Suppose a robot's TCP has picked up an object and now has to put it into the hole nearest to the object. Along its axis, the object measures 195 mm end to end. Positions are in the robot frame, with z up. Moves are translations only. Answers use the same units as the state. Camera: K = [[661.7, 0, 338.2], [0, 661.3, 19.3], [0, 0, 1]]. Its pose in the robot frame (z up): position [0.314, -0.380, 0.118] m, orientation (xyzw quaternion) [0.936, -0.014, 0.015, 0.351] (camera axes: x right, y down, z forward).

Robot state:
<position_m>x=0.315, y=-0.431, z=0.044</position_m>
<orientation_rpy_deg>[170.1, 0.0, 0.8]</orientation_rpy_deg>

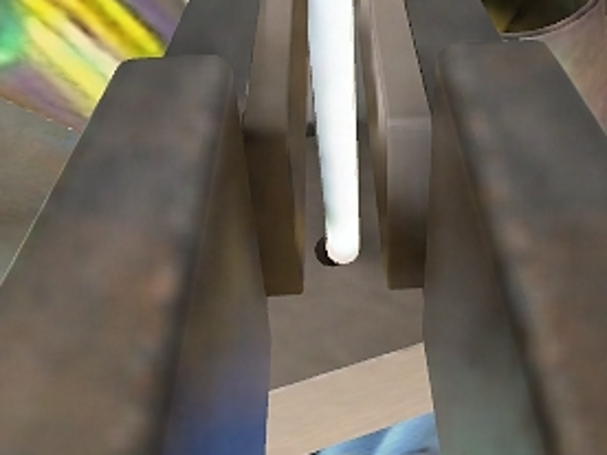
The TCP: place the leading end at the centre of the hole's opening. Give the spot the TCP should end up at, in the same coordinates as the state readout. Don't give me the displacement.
x=0.312, y=-0.432, z=0.043

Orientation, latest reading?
[170.1, 0.0, 0.8]
